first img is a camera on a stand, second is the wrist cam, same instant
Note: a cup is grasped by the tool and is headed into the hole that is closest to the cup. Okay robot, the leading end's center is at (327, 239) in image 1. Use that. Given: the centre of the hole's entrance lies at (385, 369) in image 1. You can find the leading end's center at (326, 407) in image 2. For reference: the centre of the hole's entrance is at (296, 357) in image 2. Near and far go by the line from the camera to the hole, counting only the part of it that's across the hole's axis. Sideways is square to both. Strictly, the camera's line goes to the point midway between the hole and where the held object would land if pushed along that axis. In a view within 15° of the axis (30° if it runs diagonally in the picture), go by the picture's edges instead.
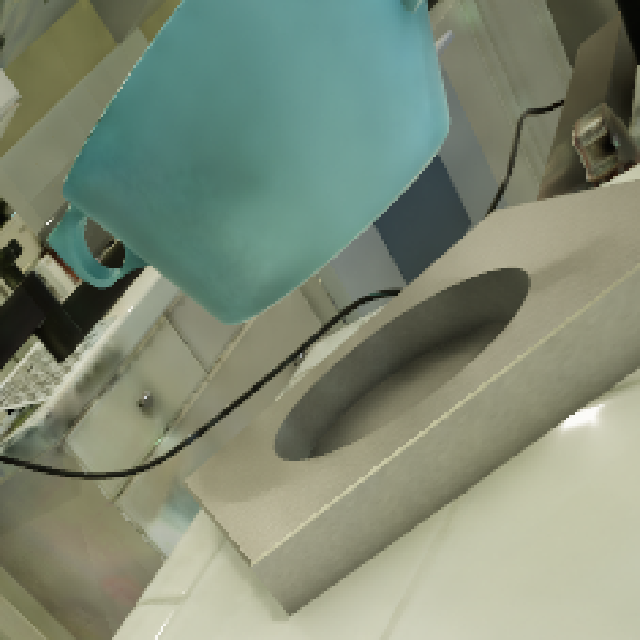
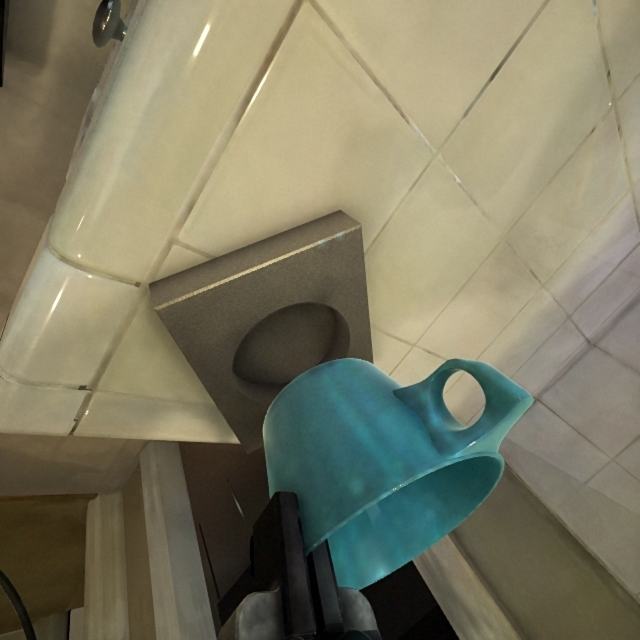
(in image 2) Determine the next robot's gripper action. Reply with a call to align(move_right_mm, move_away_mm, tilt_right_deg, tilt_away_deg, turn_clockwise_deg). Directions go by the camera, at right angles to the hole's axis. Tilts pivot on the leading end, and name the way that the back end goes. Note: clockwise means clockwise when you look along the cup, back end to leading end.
align(0.3, 4.8, 1, 1, 0)

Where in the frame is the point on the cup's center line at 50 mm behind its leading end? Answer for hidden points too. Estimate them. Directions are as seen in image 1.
(231, 76)

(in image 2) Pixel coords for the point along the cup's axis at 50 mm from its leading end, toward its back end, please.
(380, 499)

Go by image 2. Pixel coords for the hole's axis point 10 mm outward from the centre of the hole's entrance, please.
(302, 368)

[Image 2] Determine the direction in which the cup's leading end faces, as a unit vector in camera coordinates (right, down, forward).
[-0.42, -0.56, 0.71]

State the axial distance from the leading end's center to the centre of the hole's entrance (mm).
44.0 mm

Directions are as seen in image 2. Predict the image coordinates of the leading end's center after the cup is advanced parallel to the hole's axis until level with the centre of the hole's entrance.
(292, 353)

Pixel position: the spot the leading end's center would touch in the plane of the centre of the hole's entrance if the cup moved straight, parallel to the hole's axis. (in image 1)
(397, 358)

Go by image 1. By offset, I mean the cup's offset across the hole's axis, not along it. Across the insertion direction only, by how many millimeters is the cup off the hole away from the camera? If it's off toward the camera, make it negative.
+2.5 mm

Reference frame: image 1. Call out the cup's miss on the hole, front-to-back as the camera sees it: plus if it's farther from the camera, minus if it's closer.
+2.5 mm
